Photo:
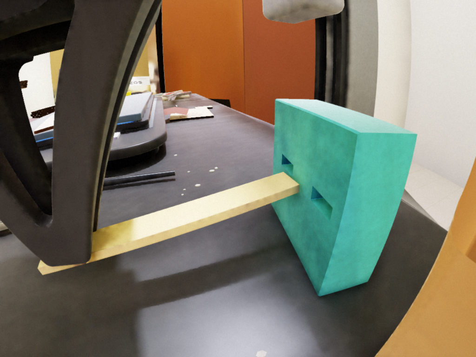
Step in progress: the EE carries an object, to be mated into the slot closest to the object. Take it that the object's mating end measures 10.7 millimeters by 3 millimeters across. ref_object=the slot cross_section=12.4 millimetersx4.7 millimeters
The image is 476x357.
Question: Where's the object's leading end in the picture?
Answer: [291, 181]
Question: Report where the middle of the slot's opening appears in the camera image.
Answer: [287, 164]
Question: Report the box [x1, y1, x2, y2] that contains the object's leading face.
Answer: [283, 171, 301, 191]
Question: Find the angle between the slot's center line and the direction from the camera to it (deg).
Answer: 70 degrees
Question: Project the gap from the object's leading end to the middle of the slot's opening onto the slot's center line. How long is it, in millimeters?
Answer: 0.9 mm
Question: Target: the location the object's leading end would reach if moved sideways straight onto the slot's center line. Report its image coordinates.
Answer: [284, 165]
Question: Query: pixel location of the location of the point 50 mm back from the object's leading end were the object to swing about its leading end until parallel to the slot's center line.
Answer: [146, 193]
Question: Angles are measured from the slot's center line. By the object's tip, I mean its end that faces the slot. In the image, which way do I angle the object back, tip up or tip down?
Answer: Tip down
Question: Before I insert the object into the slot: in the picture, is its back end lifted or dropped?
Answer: Dropped
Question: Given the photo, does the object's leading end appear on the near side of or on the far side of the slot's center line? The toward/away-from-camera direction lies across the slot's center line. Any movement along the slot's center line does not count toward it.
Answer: near side
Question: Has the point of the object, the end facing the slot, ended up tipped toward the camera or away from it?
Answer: Away from it
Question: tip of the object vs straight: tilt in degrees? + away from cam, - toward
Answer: +12°
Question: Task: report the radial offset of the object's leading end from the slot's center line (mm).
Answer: 8.6 mm
